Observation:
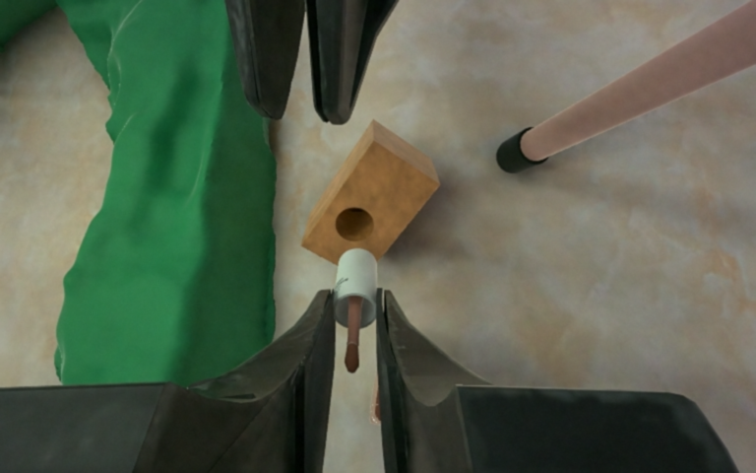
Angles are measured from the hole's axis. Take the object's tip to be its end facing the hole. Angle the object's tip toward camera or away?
toward
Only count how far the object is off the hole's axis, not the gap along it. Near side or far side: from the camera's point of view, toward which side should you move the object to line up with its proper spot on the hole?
Near side
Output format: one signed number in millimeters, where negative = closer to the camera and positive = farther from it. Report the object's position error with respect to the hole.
5
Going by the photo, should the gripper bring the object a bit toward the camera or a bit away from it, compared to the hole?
A bit toward the camera, 5 mm.
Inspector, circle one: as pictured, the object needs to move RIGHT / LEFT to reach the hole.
Left
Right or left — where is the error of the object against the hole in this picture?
Right
